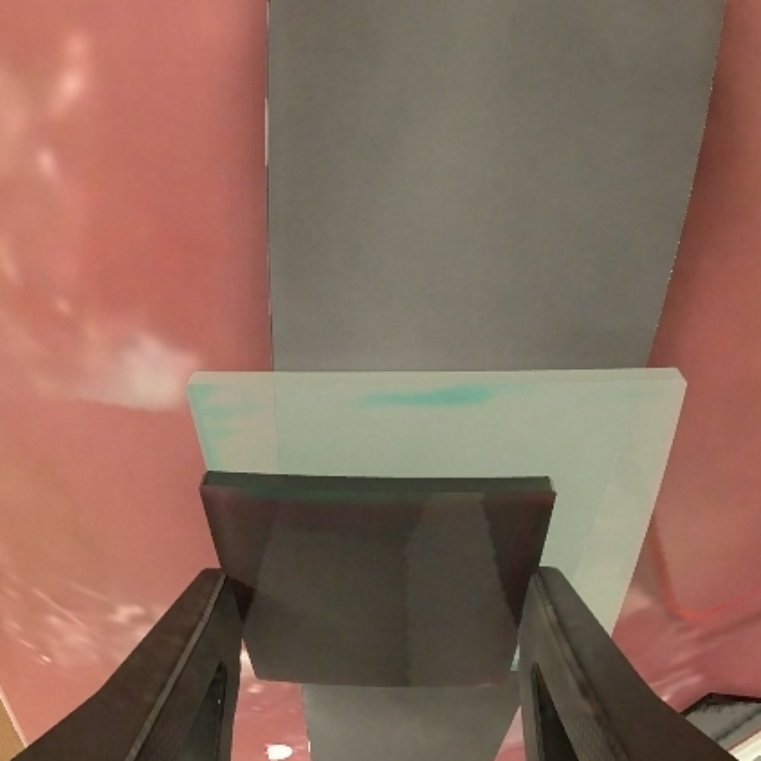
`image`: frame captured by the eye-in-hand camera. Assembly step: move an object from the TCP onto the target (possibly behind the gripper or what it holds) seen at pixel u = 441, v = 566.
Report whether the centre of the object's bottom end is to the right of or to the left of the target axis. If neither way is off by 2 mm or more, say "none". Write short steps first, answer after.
Leading end at x=379, y=596, target at x=441, y=566
Gap along the axis ≈ 2.4 mm
Pushed straight on, it lands at x=379, y=585
Its miss has a component of 62.5 px left
Scale that way ≈ 6.05 px/mm
Offset = 62.5 / 6.05 = 10.3 mm
Answer: Left
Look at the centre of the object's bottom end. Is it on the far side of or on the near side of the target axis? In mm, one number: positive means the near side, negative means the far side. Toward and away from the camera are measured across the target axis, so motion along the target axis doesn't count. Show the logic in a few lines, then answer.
Leading end at x=379, y=596, target at x=441, y=566
Gap along the axis ≈ 2.4 mm
Pushed straight on, it lands at x=379, y=585
Its miss has a component of 17.7 px to the far side
Scale that way ≈ 3.62 px/mm
Offset = 17.7 / 3.62 = 4.9 mm
Answer: -4.9
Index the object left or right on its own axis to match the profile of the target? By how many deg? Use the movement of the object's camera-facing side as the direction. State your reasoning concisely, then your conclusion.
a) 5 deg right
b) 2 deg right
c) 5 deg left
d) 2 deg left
Across its leading end, its midline runs from x=233, y=590 to x=525, y=592
Matched to the target, that would run from x=234, y=594 to x=526, y=589
So it's rolled about 2° right
Answer: d
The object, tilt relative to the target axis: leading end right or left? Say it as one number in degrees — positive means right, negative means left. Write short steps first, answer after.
Leading end at x=379, y=596
10 mm back along its center line: x=378, y=646
If it were straight, that would be at x=378, y=646
The difference has a component of 0.5 px right
At about 6.43 px/mm, that's 0.5 / 6.43 = 0.1 mm
Its rear end leans asin(0.1 / 10) = 1° that way, so its leading end points left
Answer: -1
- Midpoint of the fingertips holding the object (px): x=379, y=593
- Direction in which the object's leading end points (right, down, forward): [-0.03, -0.49, 0.87]
